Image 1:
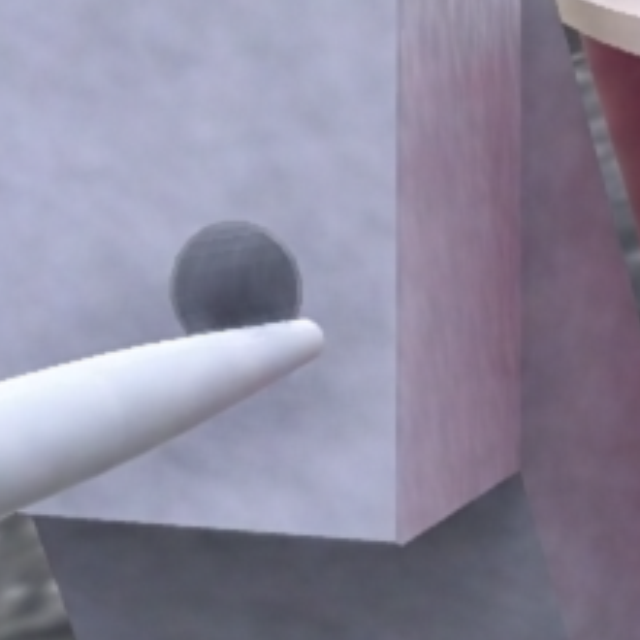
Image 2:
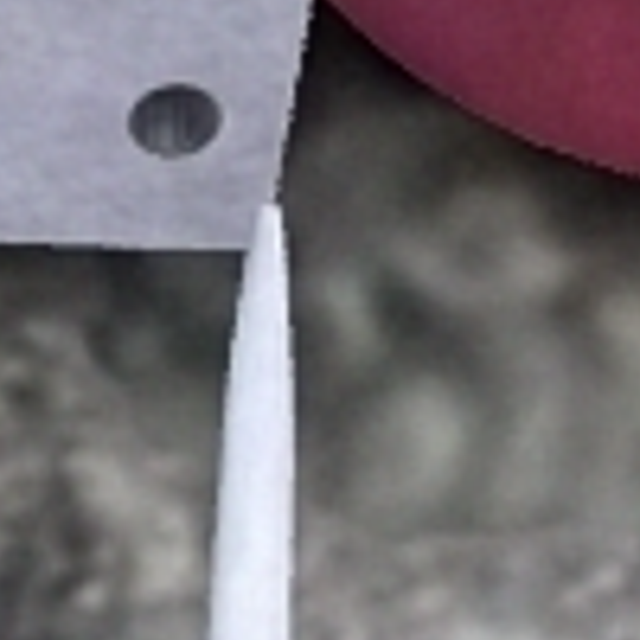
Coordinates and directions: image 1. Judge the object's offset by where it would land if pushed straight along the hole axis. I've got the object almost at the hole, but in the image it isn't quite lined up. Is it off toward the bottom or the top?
bottom
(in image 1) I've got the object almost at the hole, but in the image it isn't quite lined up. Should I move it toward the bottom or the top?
top
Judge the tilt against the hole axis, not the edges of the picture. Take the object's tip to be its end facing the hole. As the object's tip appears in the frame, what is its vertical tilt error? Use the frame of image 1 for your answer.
Tip tilted up
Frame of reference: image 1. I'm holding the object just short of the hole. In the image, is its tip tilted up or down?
Up
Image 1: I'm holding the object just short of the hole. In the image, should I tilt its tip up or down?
Down
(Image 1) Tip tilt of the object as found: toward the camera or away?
As found, the tip is tilted 8° toward the camera.
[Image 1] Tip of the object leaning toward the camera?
Yes
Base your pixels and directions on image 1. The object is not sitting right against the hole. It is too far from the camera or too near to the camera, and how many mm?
Too near to the camera, by 6.7 mm.
